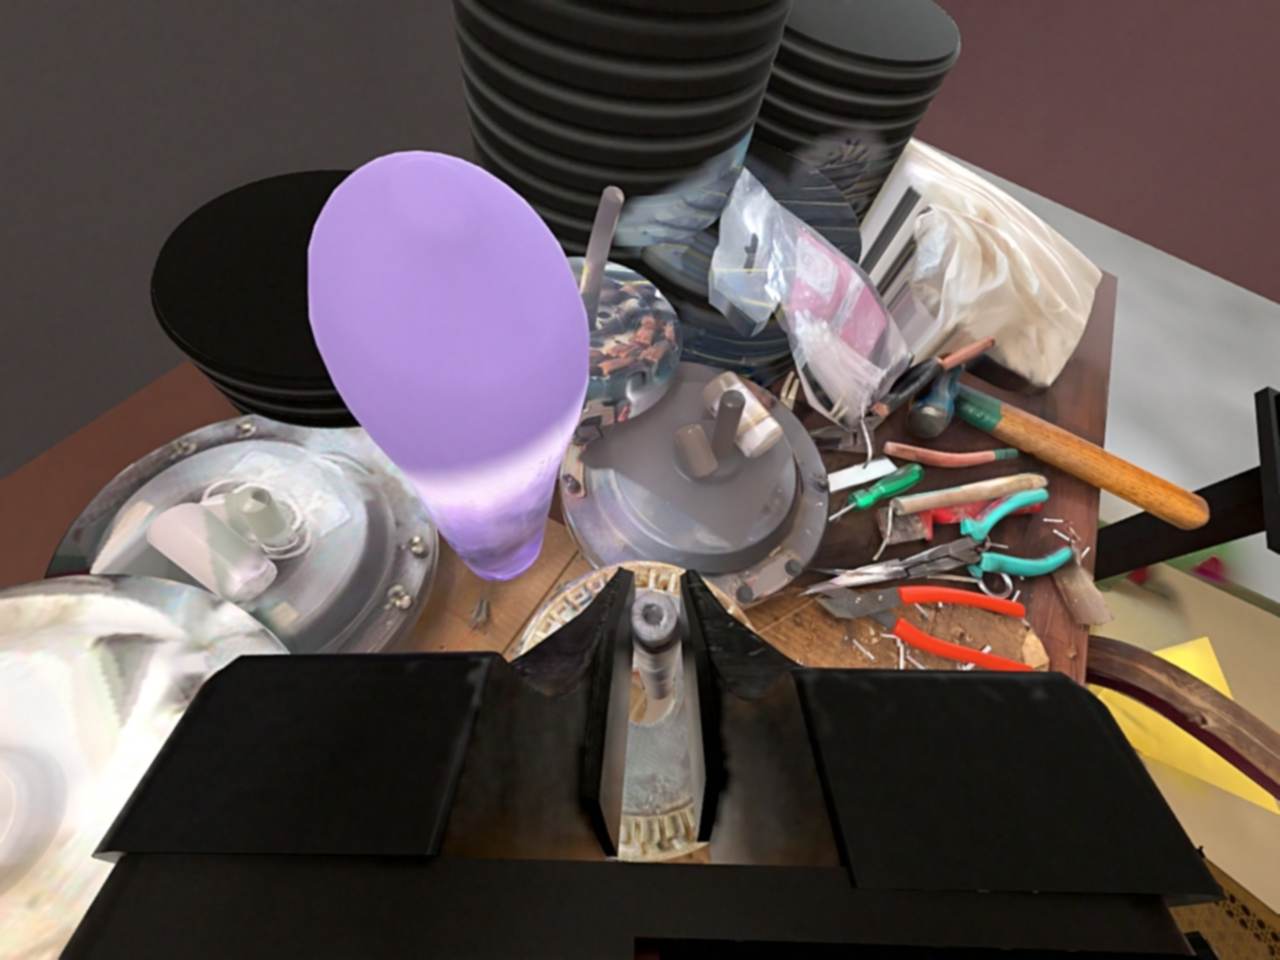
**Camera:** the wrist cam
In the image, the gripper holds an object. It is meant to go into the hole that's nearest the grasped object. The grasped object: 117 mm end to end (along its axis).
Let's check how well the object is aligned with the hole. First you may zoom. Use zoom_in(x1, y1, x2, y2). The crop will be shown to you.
zoom_in(610, 620, 740, 750)
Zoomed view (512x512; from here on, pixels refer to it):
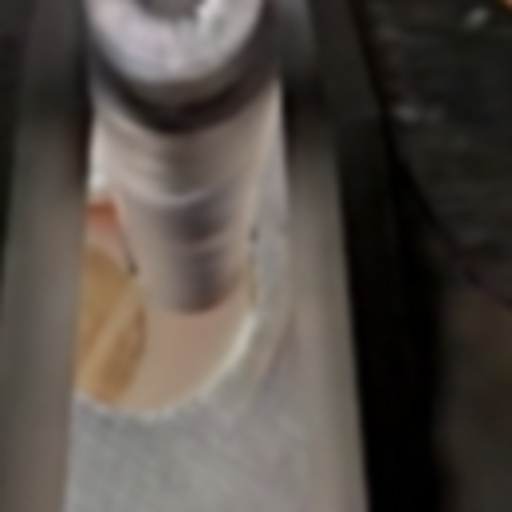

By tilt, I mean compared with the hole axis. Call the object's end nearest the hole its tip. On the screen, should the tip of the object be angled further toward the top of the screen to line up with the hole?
Yes

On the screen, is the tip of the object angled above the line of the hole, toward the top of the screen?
No

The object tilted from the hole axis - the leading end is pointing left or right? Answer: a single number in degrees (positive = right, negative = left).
10

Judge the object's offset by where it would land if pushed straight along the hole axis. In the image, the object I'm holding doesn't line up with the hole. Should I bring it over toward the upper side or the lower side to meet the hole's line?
lower

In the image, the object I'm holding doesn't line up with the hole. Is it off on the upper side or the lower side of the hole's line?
upper

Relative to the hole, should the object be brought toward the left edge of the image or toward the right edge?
It should be brought toward the left edge.

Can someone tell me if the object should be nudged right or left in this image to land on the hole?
It should be nudged left.
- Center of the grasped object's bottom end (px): (188, 250)
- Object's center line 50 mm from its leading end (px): (183, 169)
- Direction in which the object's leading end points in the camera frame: [0.04, 0.51, 0.86]
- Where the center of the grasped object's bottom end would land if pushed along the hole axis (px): (182, 253)
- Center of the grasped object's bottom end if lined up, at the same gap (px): (148, 280)
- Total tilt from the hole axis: 11°
